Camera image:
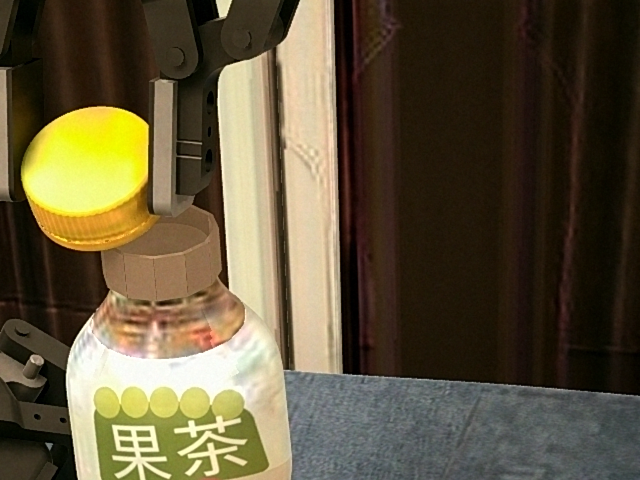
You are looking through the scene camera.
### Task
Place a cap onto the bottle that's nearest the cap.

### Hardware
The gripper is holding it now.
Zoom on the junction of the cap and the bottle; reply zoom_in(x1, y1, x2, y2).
zoom_in(0, 0, 390, 390)
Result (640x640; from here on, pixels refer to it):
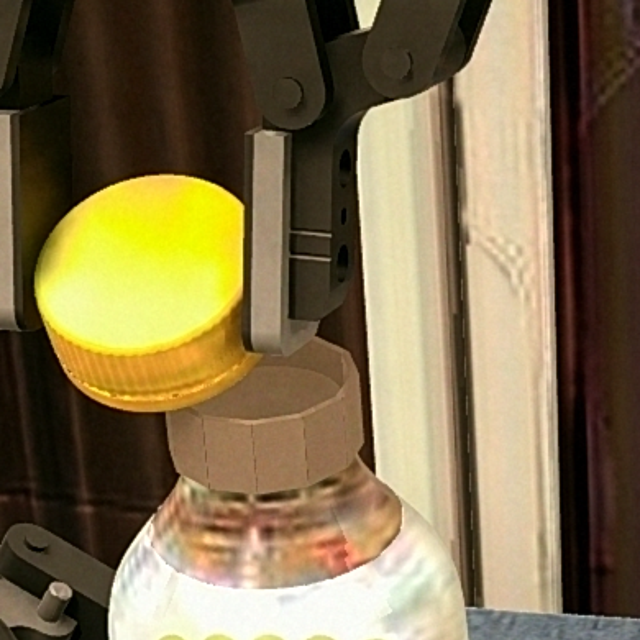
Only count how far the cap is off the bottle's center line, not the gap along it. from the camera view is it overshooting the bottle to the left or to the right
to the left
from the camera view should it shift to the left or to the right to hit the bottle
to the right
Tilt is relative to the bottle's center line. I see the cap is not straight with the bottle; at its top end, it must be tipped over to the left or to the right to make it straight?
It must be tipped to the right.
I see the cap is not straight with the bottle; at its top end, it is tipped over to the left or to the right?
It is tipped to the left.
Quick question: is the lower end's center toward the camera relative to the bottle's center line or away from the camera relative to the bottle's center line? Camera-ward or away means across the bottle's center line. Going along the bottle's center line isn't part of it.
away
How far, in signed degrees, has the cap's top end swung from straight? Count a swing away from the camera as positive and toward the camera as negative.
-24°
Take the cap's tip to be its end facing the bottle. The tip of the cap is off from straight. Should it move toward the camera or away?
toward
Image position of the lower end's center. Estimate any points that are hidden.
x=168, y=321
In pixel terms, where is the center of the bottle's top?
x=260, y=376
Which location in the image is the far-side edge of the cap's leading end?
x=153, y=237
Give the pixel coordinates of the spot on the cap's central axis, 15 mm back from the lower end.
x=147, y=266
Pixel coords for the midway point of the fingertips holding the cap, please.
x=154, y=298
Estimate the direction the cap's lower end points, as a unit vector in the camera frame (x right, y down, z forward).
[0.14, 0.59, 0.79]
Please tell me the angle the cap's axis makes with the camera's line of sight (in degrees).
41°
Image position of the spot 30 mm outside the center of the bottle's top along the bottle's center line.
x=246, y=218
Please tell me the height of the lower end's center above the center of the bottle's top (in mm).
9.7 mm
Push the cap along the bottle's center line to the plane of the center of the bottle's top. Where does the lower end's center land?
x=173, y=371
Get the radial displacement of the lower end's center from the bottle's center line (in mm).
15.5 mm
